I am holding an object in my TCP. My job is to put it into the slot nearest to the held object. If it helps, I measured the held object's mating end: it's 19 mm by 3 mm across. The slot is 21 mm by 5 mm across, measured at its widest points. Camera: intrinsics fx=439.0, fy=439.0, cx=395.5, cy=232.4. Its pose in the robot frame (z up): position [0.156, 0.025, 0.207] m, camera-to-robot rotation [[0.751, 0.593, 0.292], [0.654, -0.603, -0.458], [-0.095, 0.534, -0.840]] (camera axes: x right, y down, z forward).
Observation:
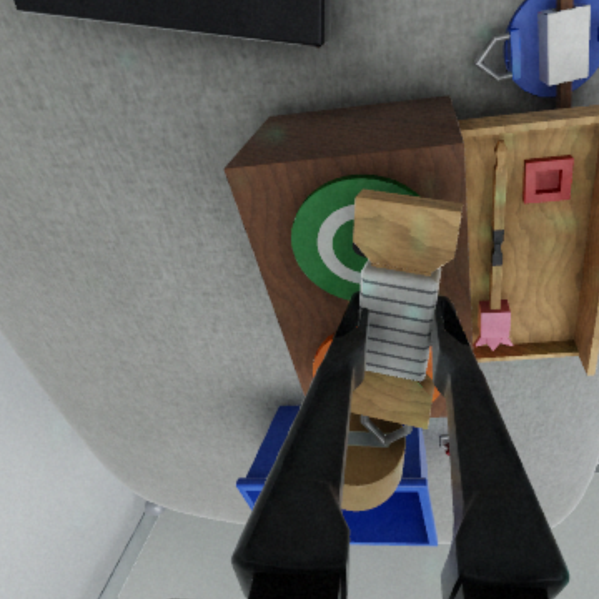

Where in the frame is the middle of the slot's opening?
(359, 438)
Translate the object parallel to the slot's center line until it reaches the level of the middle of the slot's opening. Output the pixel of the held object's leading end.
(383, 446)
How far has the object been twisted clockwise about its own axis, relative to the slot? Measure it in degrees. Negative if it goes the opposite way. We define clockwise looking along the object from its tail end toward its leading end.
10
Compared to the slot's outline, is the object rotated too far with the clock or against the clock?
with
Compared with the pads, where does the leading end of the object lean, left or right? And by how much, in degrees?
0°
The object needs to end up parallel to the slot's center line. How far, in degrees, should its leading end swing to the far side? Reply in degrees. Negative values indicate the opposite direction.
10
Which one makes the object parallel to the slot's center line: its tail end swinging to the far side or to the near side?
Near side
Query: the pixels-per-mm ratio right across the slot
2.7
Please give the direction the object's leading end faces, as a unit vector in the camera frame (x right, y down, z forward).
[-0.09, 0.92, 0.39]
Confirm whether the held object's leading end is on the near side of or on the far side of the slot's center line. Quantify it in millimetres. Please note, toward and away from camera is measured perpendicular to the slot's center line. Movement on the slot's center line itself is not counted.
3 mm to the near side
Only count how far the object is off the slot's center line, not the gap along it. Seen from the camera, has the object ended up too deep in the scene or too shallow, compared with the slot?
Too shallow
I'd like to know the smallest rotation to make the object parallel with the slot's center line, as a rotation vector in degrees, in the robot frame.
[8, 6, 1]
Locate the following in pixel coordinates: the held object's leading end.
(384, 443)
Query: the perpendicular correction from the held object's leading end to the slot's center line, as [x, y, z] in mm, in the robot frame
[-7.6, -5.9, -1.7]
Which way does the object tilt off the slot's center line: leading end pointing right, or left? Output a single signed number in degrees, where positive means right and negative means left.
-2
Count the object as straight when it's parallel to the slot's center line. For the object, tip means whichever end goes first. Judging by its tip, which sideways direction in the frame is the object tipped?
Left
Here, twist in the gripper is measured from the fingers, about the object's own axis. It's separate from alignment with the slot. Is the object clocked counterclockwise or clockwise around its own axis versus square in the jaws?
Clockwise
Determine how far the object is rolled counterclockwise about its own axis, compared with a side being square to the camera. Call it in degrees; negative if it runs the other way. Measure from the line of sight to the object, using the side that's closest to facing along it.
-8
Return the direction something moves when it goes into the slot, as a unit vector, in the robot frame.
[0.61, -0.79, 0.00]
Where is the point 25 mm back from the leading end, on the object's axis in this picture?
(389, 391)
